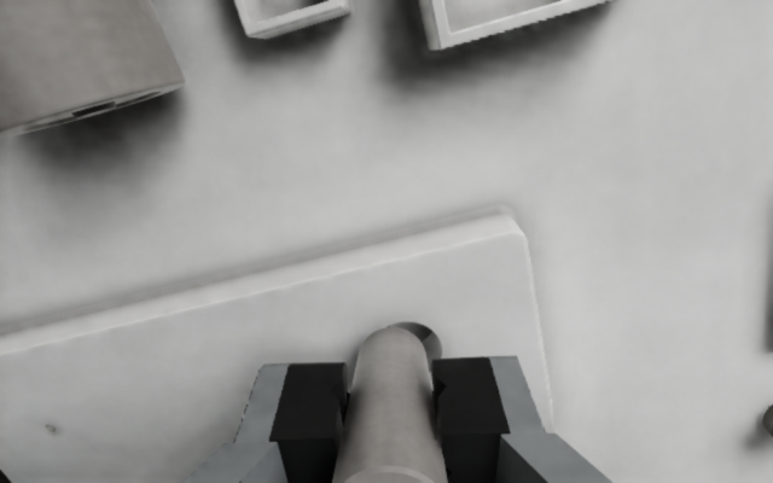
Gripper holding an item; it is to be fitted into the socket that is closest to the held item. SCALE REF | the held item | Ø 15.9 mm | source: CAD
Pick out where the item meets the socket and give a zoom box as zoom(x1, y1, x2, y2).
zoom(250, 203, 530, 483)
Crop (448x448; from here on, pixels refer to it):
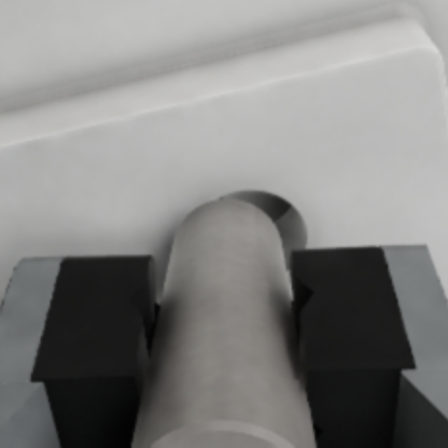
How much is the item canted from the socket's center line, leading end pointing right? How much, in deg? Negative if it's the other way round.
0.3
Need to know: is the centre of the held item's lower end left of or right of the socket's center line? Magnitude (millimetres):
3 mm left
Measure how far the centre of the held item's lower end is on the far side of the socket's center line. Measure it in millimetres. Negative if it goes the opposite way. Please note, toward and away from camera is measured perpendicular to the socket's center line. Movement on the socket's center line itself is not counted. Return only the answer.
0
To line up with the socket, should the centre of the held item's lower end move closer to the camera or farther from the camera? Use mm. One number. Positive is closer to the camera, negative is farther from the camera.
0
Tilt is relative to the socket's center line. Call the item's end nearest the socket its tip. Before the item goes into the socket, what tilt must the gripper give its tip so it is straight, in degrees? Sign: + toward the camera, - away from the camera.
+14.6°
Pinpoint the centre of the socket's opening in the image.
[249, 239]
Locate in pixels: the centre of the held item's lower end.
[227, 249]
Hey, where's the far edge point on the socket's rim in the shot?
[251, 283]
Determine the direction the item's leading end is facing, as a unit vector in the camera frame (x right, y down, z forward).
[0.02, -0.15, 0.99]
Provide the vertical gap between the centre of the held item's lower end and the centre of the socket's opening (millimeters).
3
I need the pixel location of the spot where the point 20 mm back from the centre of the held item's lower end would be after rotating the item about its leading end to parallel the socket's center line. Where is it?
[228, 357]
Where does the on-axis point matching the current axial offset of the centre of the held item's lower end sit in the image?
[250, 250]
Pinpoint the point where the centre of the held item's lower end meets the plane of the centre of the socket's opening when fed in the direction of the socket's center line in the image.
[227, 238]
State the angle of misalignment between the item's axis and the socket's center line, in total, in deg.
14.6
